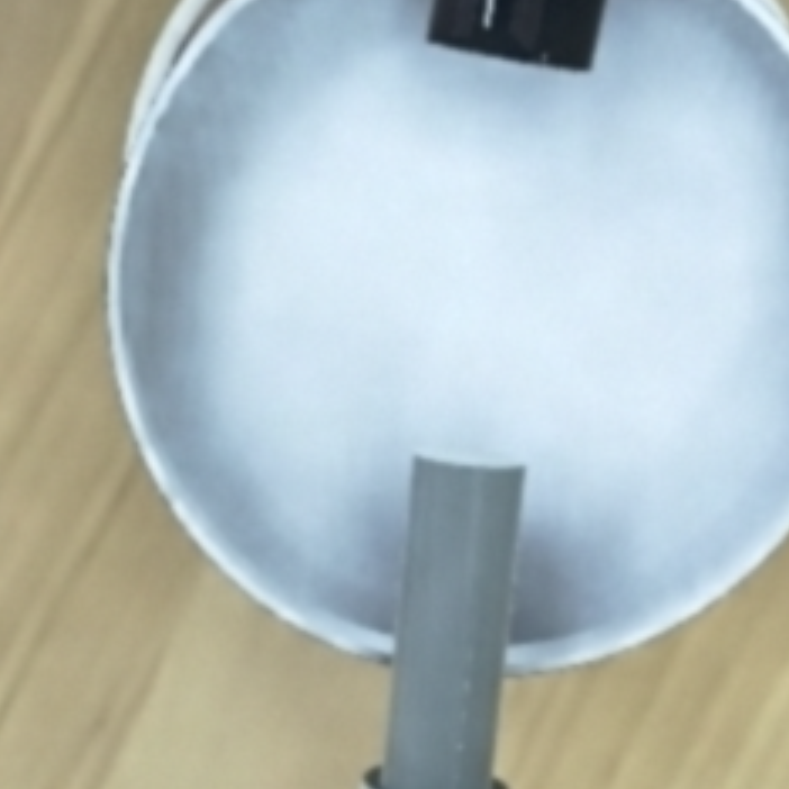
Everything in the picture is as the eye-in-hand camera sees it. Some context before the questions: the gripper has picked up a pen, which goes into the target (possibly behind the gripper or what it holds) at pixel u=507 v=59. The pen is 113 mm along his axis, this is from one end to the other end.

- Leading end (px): (469, 456)
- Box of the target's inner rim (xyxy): [438, 46, 577, 72]
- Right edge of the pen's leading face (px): (527, 462)
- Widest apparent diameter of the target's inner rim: 141 px
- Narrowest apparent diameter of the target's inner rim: 2 px
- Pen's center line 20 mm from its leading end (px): (444, 704)
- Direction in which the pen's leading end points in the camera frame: [0.10, -0.97, -0.24]
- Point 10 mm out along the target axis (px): (482, 196)
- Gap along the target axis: 29.7 mm
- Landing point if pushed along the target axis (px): (543, 66)
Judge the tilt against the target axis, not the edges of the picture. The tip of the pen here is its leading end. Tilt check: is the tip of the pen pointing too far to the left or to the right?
left
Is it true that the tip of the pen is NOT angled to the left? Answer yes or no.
no
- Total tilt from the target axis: 5.1°
